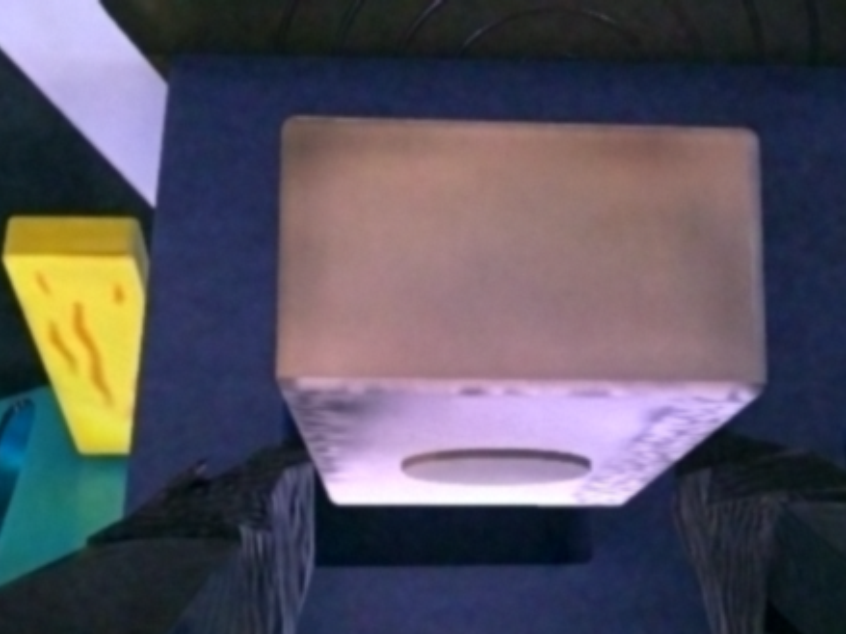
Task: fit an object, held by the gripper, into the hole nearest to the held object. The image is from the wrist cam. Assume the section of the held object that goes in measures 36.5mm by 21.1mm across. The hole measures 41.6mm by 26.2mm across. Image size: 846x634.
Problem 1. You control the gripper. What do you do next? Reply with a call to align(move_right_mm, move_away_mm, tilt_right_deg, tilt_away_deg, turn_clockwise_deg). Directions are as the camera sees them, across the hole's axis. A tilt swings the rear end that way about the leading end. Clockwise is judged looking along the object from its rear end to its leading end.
align(-5.3, 1.5, -1, 21, -1)
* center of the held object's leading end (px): x=478, y=421
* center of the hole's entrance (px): x=434, y=478
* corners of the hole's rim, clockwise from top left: x=282, y=396, x=580, y=396, x=593, y=563, x=275, y=567
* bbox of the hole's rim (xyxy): [275, 396, 593, 567]
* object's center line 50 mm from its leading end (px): x=506, y=322
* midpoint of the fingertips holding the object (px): x=490, y=454
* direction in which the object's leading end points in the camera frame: [-0.08, 0.15, 0.99]
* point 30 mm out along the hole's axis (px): x=438, y=354

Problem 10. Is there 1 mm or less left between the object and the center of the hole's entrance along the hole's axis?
no
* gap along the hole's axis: 18 mm
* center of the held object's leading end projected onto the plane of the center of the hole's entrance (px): x=472, y=490
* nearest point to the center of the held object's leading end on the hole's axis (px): x=436, y=409
